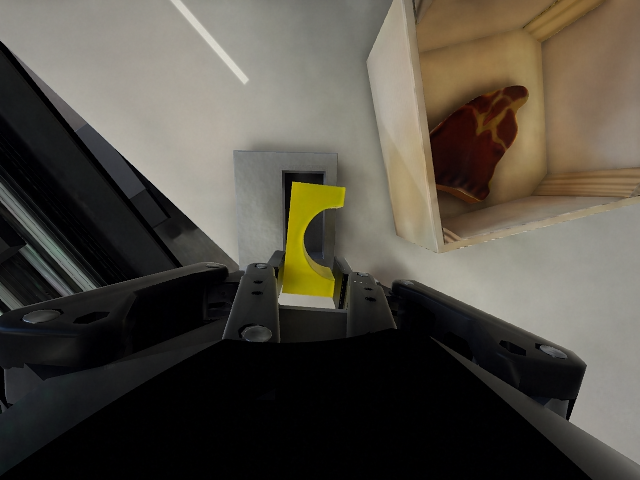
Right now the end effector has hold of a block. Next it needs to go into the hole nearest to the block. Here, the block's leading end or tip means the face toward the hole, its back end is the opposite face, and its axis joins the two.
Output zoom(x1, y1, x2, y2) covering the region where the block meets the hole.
zoom(190, 90, 430, 330)
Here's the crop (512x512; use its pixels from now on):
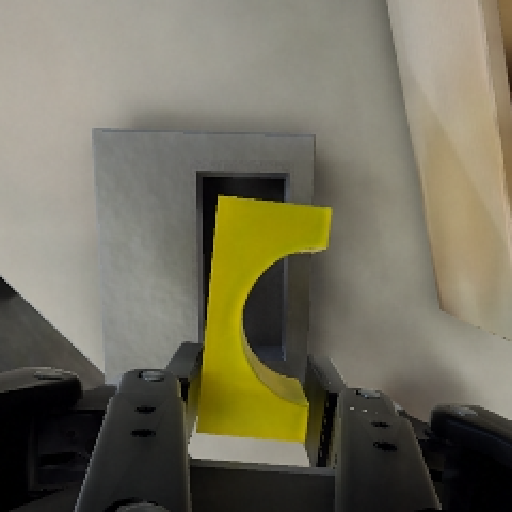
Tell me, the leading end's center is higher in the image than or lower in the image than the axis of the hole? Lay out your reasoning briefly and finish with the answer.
Leading end at (260, 312), hole at (242, 269)
Gap along the axis ≈ 8.0 mm
Pushed straight in, it lands at (260, 307)
Its miss has a component of 37.9 px down in the image
Scale that way ≈ 3.0 px/mm
Offset = 37.9 / 3.0 = 12.6 mm
=> lower
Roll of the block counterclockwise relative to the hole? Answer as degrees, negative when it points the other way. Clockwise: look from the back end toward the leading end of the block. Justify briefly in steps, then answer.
Across its leading end, its midline runs from (216, 307) to (304, 316)
Matched to the hole, that would run from (215, 311) to (305, 312)
So it's rolled about 6° clockwise
=> -6
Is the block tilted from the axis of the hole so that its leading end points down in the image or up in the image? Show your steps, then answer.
Leading end at (260, 312)
30 mm back along its center line: (262, 322)
If it were straight, that would be at (263, 333)
The difference has a component of 10.6 px up in the image
At about 3.79 px/mm, that's 10.6 / 3.79 = 2.8 mm
Its back end leans asin(2.8 / 30) = 5° that way, so its leading end points down in the image
=> down
